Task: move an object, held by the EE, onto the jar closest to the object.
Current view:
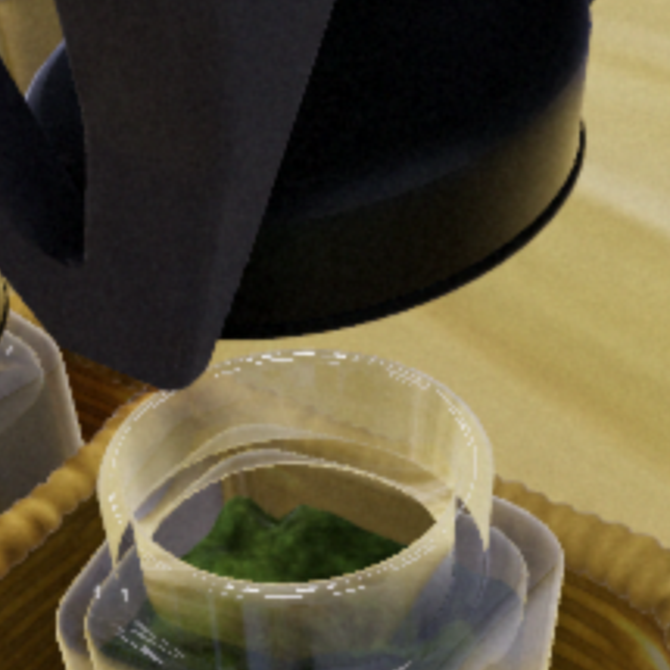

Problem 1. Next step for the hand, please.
Move the object 2 mm left and 5 mm closer to the camera. Then guide it straight on.

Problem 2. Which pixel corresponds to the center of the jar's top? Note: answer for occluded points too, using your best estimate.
(280, 462)

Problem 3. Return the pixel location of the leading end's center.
(284, 179)

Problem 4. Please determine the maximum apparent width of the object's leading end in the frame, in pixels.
556 px

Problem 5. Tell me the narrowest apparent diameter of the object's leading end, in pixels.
289 px

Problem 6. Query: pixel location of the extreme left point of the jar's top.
(95, 477)

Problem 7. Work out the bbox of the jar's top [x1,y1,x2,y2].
[96, 342, 492, 601]

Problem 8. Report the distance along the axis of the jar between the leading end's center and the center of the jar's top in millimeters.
33 mm

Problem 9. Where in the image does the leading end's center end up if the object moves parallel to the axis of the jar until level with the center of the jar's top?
(301, 426)

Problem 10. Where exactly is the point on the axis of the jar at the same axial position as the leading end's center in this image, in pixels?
(259, 217)
